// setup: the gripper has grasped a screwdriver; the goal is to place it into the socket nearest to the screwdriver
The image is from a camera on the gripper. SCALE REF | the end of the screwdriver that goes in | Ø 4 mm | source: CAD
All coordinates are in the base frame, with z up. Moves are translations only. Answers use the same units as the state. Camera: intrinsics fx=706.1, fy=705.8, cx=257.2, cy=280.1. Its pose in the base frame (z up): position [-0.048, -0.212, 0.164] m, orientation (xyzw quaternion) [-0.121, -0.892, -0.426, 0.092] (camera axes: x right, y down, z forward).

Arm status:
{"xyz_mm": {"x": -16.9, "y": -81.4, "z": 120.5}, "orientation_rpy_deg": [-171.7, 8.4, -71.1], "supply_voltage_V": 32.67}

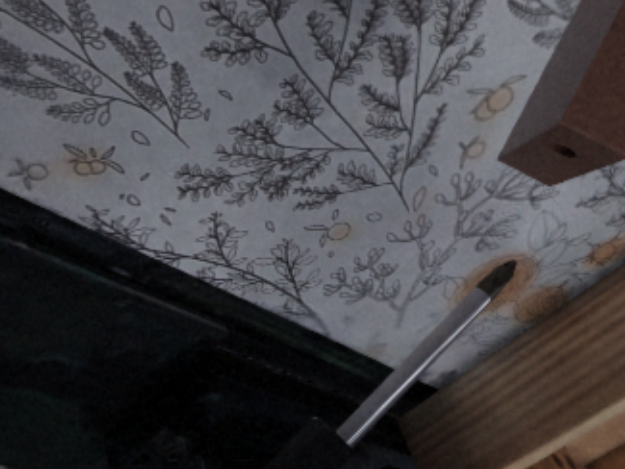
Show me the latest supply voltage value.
32.67 V
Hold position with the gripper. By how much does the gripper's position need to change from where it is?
{"x": 0.0, "y": 0.0, "z": 0.0}
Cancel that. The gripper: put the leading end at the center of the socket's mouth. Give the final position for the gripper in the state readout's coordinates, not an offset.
{"x": -30.4, "y": -94.0, "z": 109.1}
